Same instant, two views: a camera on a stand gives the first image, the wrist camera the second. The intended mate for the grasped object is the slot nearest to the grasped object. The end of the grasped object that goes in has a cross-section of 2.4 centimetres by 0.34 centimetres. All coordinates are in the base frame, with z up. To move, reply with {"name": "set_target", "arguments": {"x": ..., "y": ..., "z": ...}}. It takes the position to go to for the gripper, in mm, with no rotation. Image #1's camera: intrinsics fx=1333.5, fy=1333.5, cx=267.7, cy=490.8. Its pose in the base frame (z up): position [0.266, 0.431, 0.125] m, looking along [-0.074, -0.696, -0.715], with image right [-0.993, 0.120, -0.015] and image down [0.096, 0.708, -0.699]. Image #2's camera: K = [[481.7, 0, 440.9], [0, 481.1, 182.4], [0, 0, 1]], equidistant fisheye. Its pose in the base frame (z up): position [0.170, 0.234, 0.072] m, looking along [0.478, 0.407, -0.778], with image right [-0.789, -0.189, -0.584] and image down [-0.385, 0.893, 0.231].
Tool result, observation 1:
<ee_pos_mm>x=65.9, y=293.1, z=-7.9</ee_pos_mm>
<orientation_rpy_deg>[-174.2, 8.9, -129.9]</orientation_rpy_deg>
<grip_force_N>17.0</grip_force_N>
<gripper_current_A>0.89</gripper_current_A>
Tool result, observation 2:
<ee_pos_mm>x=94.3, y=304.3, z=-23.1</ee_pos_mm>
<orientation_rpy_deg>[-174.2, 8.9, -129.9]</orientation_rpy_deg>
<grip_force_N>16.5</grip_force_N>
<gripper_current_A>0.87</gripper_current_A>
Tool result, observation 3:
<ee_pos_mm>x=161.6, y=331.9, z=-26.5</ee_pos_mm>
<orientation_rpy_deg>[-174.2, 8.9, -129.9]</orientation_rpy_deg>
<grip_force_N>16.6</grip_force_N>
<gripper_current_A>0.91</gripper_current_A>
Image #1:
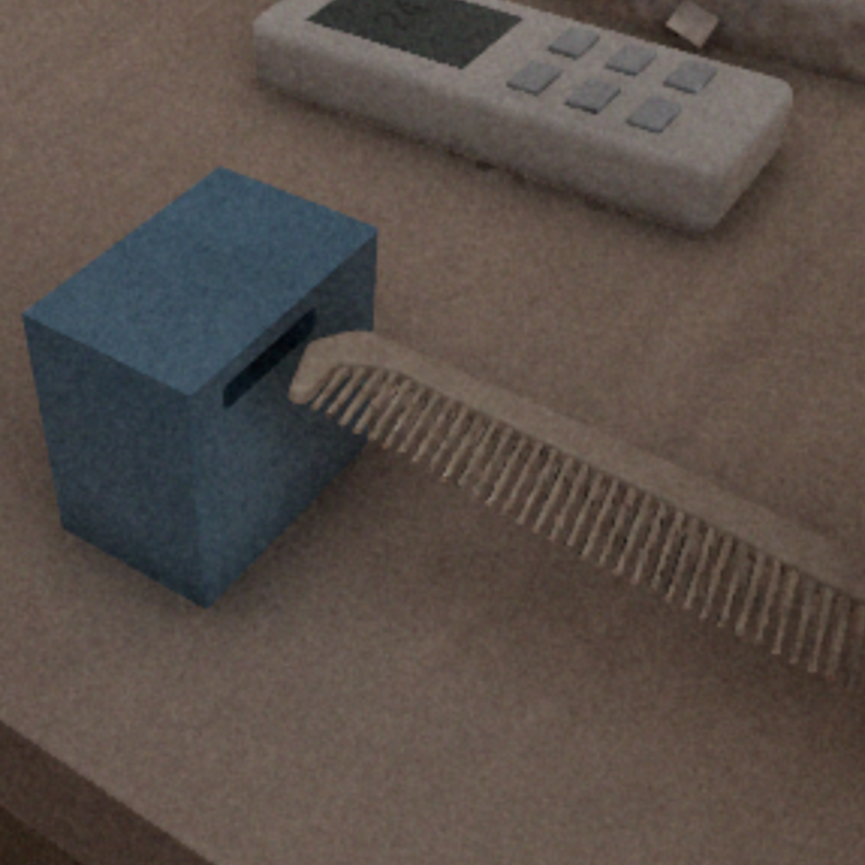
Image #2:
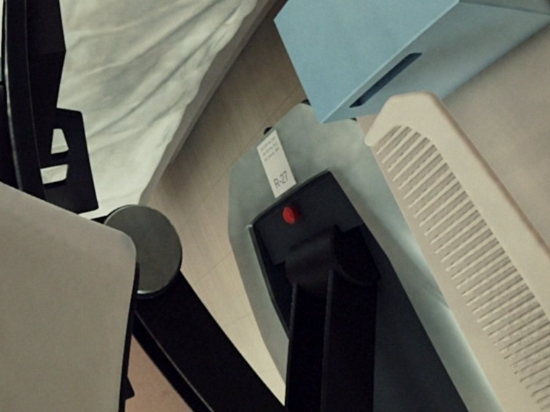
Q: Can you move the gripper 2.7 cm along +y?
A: {"name": "set_target", "arguments": {"x": 161.6, "y": 358.9, "z": -26.5}}

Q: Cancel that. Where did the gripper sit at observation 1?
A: x=65.9, y=293.1, z=-7.9

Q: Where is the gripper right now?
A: x=161.6, y=331.9, z=-26.5
